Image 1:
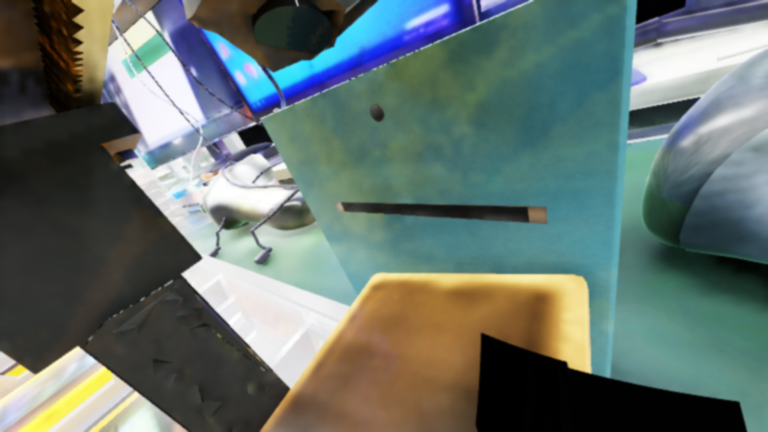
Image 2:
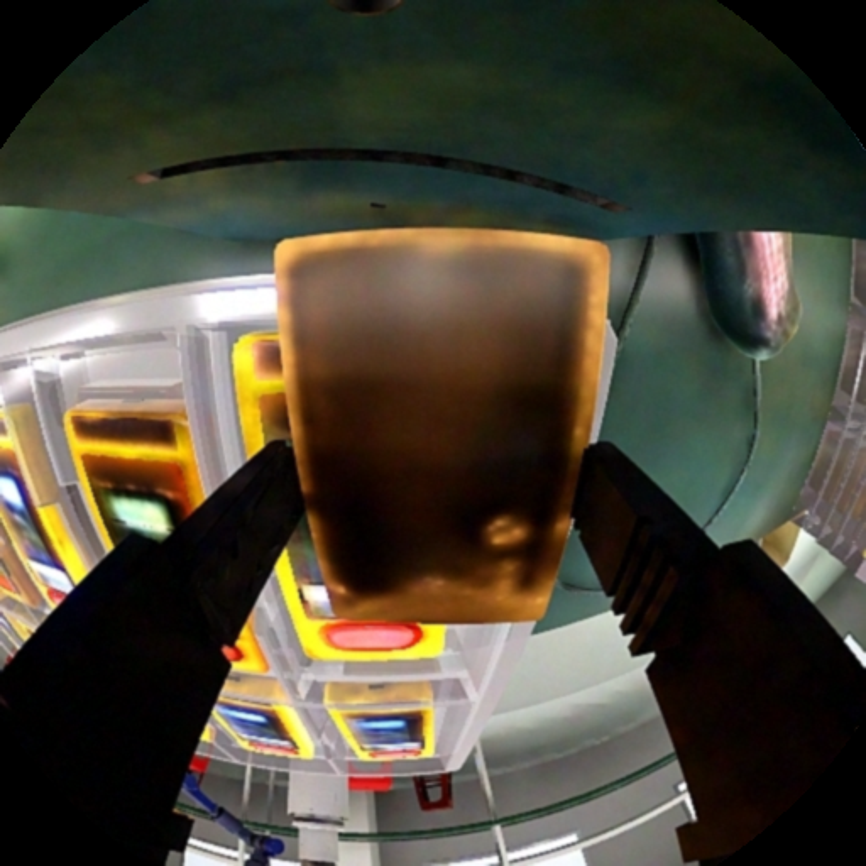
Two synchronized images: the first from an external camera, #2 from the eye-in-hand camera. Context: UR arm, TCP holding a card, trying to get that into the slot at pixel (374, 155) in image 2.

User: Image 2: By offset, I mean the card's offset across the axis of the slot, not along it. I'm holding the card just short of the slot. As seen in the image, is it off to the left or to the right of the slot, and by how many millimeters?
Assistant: To the right, 9.7 mm

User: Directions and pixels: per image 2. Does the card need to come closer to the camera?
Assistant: Yes.

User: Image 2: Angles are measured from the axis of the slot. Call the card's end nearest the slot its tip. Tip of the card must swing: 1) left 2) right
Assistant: 2

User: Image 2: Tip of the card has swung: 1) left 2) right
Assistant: 1
